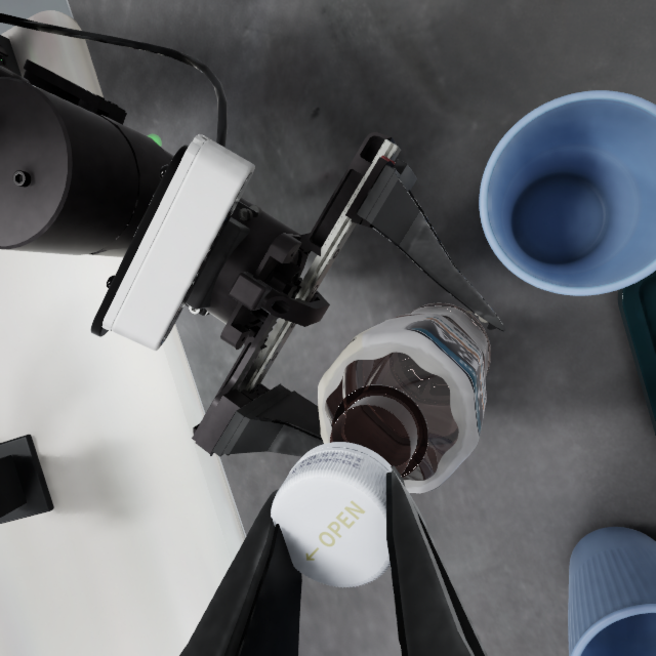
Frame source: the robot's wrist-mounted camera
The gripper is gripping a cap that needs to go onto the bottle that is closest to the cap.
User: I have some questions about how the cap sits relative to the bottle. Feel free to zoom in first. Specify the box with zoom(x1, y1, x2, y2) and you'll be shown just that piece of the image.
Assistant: zoom(210, 330, 450, 570)
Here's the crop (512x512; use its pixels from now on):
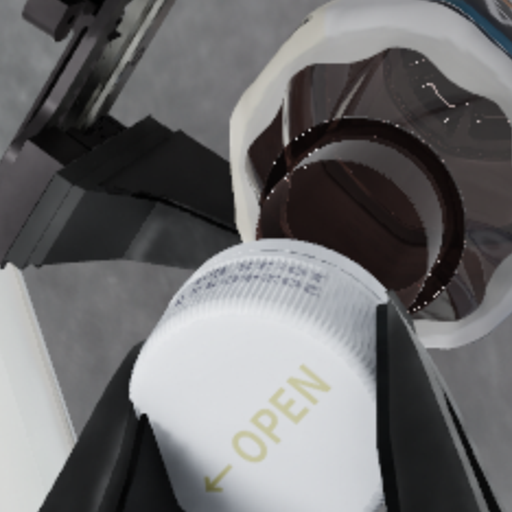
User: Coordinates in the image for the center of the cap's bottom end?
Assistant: [292, 355]
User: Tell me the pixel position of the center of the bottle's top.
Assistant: [339, 247]
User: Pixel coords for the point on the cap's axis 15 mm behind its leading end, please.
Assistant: [258, 431]
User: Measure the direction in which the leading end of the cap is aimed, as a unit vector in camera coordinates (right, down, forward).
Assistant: [0.27, -0.24, 0.93]
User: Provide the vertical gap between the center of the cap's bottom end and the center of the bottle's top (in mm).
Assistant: 25.5 mm
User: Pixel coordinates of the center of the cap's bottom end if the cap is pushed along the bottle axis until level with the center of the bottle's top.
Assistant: [340, 284]
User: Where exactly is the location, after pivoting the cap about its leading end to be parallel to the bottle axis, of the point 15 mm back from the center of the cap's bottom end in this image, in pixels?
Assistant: [254, 411]
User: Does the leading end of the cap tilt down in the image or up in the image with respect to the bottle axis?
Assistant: up
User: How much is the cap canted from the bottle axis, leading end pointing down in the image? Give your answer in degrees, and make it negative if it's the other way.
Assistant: -9
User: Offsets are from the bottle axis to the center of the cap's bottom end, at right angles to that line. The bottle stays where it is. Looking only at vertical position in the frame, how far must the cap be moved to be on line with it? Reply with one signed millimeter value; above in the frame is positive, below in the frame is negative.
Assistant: +5.2 mm
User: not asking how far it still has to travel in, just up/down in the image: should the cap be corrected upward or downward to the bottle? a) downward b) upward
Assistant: b
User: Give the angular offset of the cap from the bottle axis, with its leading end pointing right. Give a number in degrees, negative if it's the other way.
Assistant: -1
